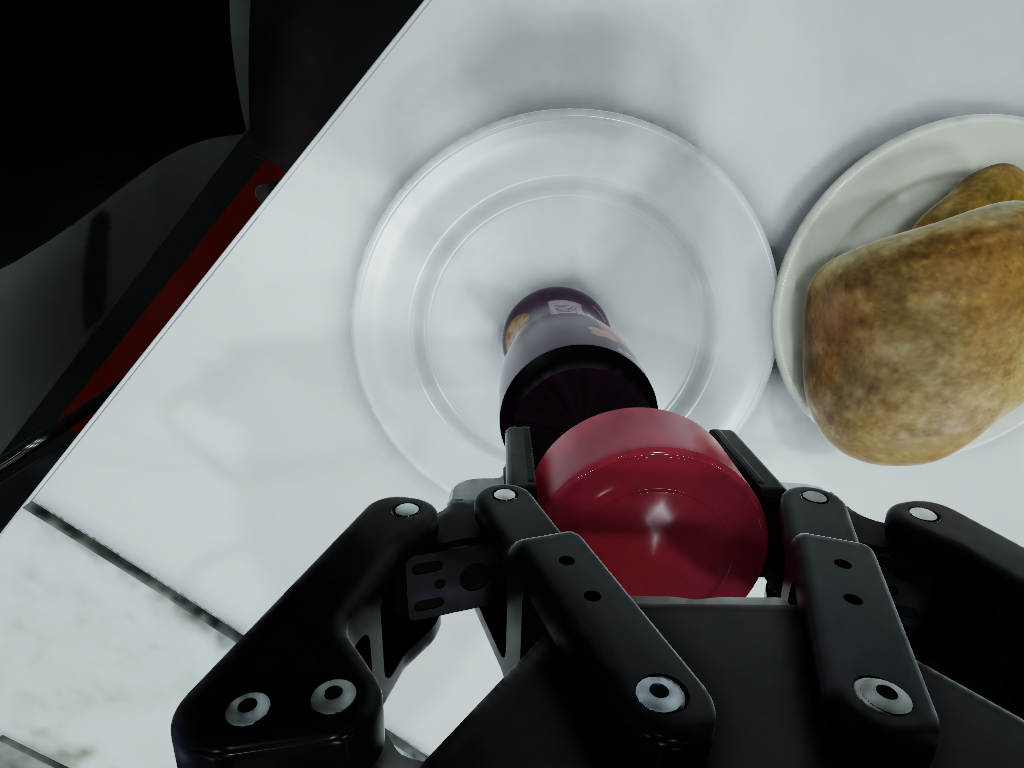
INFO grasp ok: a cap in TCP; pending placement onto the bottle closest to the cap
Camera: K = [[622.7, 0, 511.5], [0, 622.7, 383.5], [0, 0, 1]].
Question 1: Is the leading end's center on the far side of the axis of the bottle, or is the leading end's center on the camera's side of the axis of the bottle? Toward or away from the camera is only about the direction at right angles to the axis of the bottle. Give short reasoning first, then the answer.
Leading end at (631, 501), bottle at (583, 436)
Gap along the axis ≈ 33.9 mm
Pushed straight on, it lands at (609, 441)
Its miss has a component of 13.0 px away from the camera
Scale that way ≈ 3.1 px/mm
Offset = 13.0 / 3.1 = 4.2 mm
Answer: far side
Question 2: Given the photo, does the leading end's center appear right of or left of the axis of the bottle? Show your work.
Leading end at (631, 501), bottle at (583, 436)
Gap along the axis ≈ 33.9 mm
Pushed straight on, it lands at (609, 441)
Its miss has a component of 23.0 px right
Scale that way ≈ 3.44 px/mm
Offset = 23.0 / 3.44 = 6.7 mm
Answer: right
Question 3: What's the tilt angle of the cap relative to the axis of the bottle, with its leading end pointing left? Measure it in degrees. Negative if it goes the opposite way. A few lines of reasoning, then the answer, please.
Leading end at (631, 501)
20 mm back along its center line: (648, 551)
If it were straight, that would be at (648, 549)
The difference has a component of 1.0 px left
At about 4.77 px/mm, that's 1.0 / 4.77 = 0.2 mm
Its rear end leans asin(0.2 / 20) = 1° that way, so its leading end points right
Answer: -1
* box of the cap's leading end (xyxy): [528, 406, 734, 585]
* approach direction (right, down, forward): [-0.01, -0.34, 0.94]
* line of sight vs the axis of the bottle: 25°
